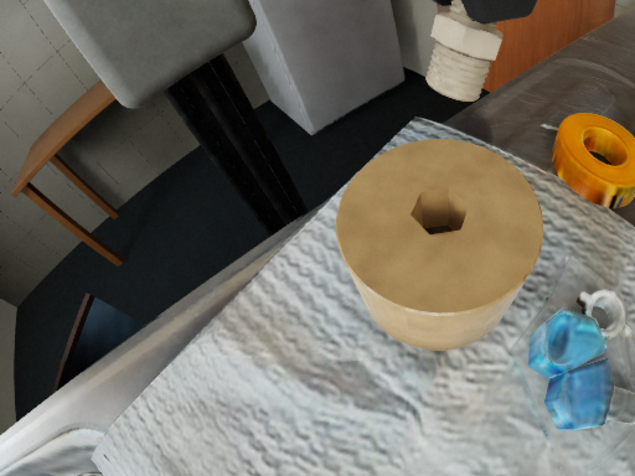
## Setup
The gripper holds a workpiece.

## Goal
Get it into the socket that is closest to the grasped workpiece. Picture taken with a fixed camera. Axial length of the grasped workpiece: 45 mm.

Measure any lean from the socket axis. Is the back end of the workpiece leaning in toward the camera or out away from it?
away

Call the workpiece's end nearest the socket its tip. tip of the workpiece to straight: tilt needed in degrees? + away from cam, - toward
+12°

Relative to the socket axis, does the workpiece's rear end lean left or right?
right

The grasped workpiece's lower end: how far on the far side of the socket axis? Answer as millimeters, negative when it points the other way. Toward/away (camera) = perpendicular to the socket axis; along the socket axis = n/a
10.8

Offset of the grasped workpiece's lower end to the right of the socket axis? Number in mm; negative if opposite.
3.5

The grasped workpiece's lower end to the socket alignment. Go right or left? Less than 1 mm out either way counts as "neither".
left
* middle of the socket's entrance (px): (440, 210)
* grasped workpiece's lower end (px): (452, 88)
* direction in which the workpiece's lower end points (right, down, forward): [-0.07, 0.63, 0.78]
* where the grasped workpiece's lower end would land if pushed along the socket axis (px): (452, 182)
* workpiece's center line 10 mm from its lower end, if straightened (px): (450, 51)
